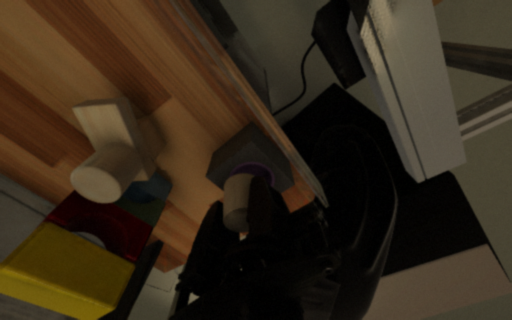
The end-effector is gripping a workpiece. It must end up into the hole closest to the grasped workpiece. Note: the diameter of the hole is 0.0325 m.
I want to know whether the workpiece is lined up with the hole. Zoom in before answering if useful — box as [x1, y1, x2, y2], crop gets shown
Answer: [190, 130, 300, 240]
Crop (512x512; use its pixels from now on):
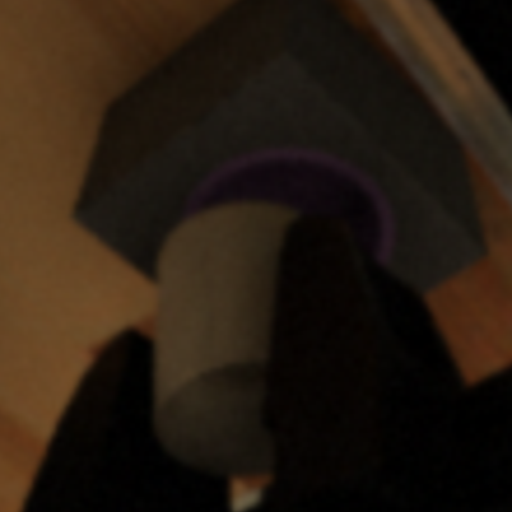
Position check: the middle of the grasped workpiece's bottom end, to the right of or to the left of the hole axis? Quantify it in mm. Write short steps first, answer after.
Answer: Leading end at (245, 262), hole at (288, 236)
Gap along the axis ≈ 10.8 mm
Pushed straight in, it lands at (248, 221)
Its miss has a component of 39.9 px to the left
Scale that way ≈ 5.81 px/mm
Offset = 39.9 / 5.81 = 6.9 mm
Answer: Left, 6.9 mm
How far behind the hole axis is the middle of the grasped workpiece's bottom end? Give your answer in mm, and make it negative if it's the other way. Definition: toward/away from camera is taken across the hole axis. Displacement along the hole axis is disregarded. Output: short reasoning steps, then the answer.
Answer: Leading end at (245, 262), hole at (288, 236)
Gap along the axis ≈ 10.8 mm
Pushed straight in, it lands at (248, 221)
Its miss has a component of 12.7 px toward the viewer
Scale that way ≈ 4.58 px/mm
Offset = 12.7 / 4.58 = 2.8 mm
Answer: -2.8
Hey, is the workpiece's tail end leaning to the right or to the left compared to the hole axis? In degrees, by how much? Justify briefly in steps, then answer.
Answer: Leading end at (245, 262)
30 mm back along its center line: (257, 421)
If it were straight, that would be at (234, 404)
The difference has a component of 22.9 px to the right
At about 7.24 px/mm, that's 22.9 / 7.24 = 3.2 mm
Its tail end leans asin(3.2 / 30) = 6° that way, so its leading end points to the left
Answer: Right, 6 degrees
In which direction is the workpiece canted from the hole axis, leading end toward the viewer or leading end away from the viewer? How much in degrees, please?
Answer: Toward, 7 degrees
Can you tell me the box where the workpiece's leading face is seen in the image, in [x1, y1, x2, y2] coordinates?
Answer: [158, 199, 332, 319]
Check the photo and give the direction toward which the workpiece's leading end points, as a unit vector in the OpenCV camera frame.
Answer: [-0.10, -0.64, 0.76]
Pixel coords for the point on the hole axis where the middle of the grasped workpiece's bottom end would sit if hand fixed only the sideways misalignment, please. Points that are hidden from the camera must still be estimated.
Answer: (287, 277)
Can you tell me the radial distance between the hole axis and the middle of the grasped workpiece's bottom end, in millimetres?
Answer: 7.4 mm
